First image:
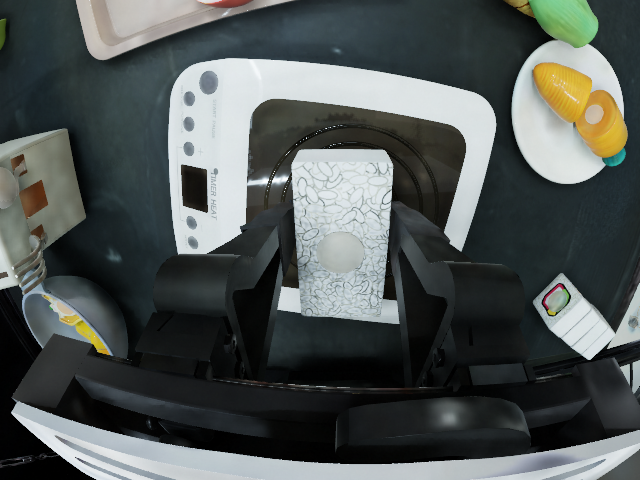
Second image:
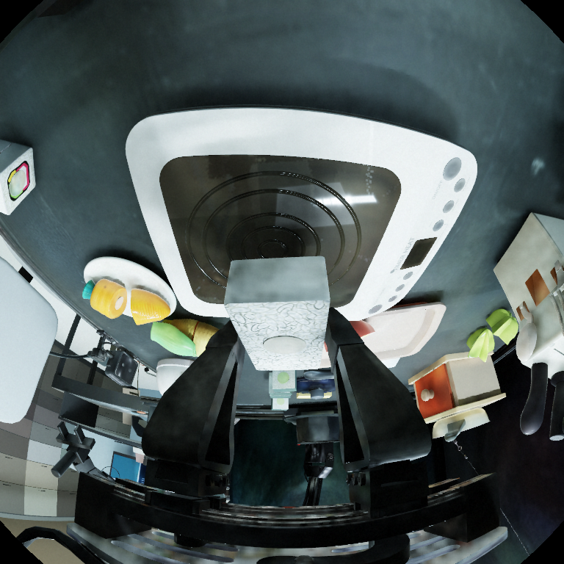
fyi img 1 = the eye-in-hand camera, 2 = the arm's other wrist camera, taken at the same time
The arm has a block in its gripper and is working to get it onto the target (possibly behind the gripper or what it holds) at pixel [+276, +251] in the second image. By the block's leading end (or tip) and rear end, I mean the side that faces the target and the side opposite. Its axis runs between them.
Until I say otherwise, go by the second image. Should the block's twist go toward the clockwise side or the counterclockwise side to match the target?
clockwise
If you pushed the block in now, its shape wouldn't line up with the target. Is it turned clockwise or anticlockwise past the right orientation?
It's turned anticlockwise past it.
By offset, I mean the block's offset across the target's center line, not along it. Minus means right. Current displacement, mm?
-4.1 mm
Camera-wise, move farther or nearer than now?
Nearer
